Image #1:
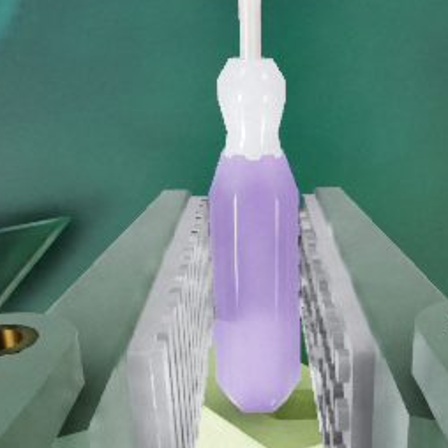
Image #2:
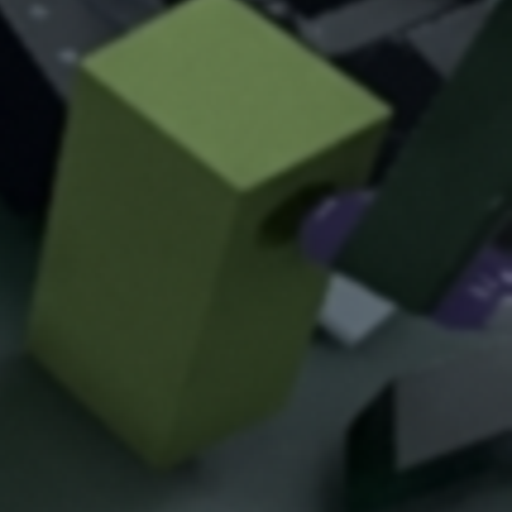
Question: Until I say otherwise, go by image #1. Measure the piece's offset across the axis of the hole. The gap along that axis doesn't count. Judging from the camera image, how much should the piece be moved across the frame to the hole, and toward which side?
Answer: 8 mm toward the right
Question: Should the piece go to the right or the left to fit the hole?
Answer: It should go to the right.
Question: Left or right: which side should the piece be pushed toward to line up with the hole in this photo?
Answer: right
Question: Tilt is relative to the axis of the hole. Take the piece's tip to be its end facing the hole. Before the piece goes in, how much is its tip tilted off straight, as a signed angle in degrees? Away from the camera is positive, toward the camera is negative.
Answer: +9°
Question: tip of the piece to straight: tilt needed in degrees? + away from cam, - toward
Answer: -9°
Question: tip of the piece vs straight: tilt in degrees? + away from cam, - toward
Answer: +9°
